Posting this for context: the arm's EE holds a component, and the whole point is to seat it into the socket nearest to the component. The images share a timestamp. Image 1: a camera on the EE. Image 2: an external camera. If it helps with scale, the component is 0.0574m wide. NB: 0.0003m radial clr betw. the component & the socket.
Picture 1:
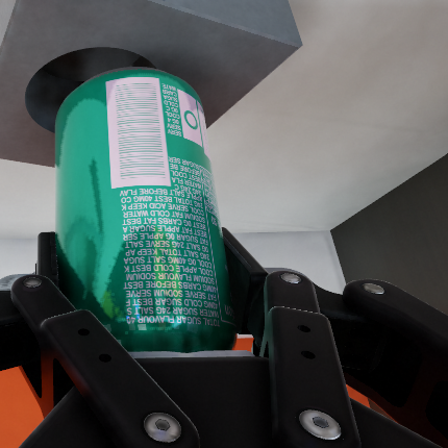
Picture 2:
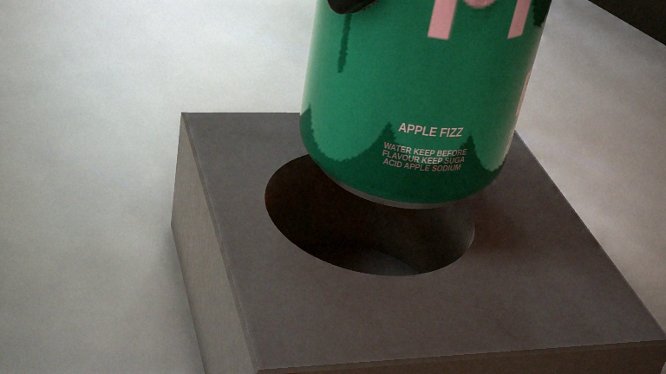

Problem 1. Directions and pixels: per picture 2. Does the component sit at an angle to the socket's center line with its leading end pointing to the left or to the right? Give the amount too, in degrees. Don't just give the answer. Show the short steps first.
Leading end at (397, 158)
30 mm back along its center line: (417, 64)
If it were straight, that would be at (419, 63)
The difference has a component of 1.6 px to the left
At about 3.83 px/mm, that's 1.6 / 3.83 = 0.4 mm
Its back end leans asin(0.4 / 30) = 1° that way, so its leading end points to the right
=> 1 degree right
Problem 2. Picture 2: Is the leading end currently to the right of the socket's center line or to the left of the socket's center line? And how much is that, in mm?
4.3 mm right
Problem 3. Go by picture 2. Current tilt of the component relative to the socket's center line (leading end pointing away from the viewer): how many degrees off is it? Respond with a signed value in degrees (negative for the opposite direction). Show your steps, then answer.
If it were straight, the component would be seen about 59° from end-on
It's seen about 57° from end-on
Its back end leans 59 - 57 = 2° toward the viewer, so its leading end points away from the viewer
=> 2
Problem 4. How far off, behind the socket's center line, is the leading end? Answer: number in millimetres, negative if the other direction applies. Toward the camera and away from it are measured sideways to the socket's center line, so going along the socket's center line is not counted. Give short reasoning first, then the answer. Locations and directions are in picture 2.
Picture 2: leading end at (397, 158), socket at (370, 207)
Picture 1: leading end at (125, 107), socket at (93, 99)
Let g be the gap along the axis, d the offset away from picture 2's camera, and s the offset to the right in picture 2
s ≈ 4.3 mm
In picture 2 it looks 15.0 mm out along the axis: 0.83 g + 0.56 d - 0.01 s = 15.0
In picture 1 it looks 4.6 mm out along the axis: 0.78 g - 0.38 d + 0.5 s = 4.6
Solving: g = 9.4 mm, d = 12.9 mm
=> 12.9
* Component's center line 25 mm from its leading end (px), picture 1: (130, 161)
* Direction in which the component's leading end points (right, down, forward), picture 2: [-0.14, 0.80, 0.58]
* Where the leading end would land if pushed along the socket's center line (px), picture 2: (391, 186)
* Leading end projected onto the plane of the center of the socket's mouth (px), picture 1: (123, 88)
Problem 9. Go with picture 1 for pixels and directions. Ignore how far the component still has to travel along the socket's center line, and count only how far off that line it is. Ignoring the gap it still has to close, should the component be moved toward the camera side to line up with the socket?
No
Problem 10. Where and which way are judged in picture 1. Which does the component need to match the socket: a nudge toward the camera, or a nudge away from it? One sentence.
It needs a nudge away from the camera.
